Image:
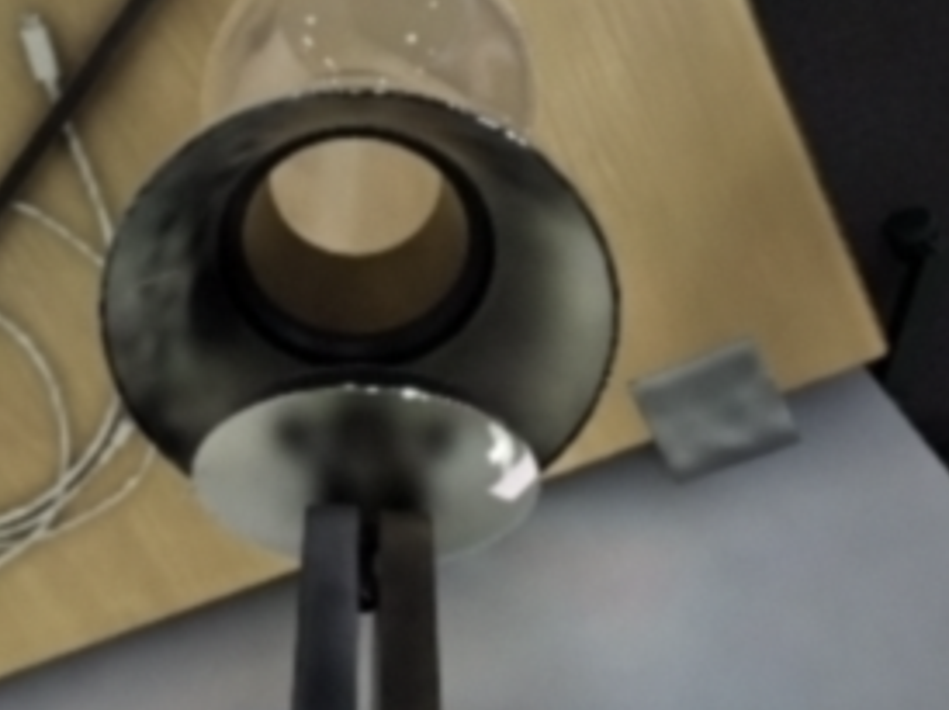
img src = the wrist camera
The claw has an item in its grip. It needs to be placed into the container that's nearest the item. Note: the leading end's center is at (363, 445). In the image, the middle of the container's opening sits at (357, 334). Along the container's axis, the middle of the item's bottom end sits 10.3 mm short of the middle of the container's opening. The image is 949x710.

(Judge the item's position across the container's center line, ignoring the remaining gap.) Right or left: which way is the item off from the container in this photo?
It's off to the right.
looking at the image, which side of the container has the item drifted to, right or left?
right
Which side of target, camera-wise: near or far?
Far.
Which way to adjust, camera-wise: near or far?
Near.
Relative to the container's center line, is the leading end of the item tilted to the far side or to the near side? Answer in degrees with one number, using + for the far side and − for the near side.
-19
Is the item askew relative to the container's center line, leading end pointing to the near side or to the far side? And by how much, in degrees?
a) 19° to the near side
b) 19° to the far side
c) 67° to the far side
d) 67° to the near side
a
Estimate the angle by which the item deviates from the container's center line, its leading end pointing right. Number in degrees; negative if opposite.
-1
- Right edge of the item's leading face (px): (509, 449)
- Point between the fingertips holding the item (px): (365, 544)
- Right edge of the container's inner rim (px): (612, 342)
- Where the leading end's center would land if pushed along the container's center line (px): (363, 404)
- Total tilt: 19°
